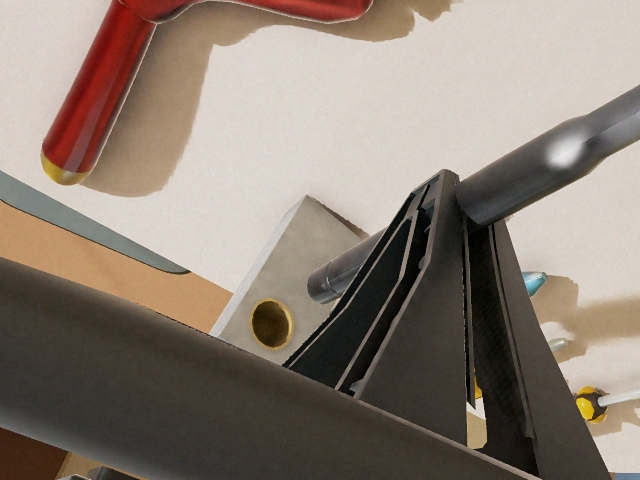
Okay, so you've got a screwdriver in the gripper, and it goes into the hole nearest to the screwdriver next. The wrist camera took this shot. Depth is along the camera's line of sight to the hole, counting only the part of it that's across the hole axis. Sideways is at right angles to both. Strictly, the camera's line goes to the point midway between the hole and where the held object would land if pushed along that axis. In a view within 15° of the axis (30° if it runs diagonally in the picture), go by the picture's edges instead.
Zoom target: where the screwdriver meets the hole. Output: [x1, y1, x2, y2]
[230, 200, 420, 390]
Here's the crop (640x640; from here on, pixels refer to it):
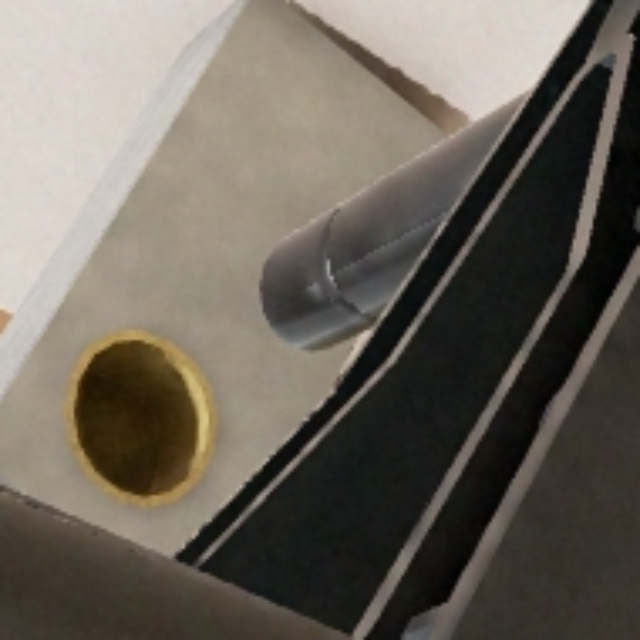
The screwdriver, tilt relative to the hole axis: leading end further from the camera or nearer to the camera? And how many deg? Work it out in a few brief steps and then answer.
Leading end at (306, 293)
20 mm back along its center line: (415, 234)
If it were straight, that would be at (433, 209)
The difference has a component of 27.5 px nearer to the camera
At about 9.1 px/mm, that's 27.5 / 9.1 = 3.0 mm
Its rear end leans asin(3.0 / 20) = 9° that way, so its leading end points further from the camera
=> further, 9 degrees
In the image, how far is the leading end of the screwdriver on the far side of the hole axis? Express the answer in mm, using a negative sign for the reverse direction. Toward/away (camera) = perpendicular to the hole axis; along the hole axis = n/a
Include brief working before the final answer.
Leading end at (306, 293), hole at (141, 417)
Gap along the axis ≈ 28.8 mm
Pushed straight in, it lands at (154, 395)
Its miss has a component of 23.0 px further from the camera
Scale that way ≈ 8.55 px/mm
Offset = 23.0 / 8.55 = 2.7 mm
=> 2.7
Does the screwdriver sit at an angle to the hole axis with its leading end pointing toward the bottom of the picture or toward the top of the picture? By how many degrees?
up, 3 degrees
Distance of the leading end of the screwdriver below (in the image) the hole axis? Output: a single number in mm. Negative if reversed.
-1.2
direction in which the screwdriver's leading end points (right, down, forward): [-0.44, 0.30, 0.85]
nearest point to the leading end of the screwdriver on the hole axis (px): (293, 318)
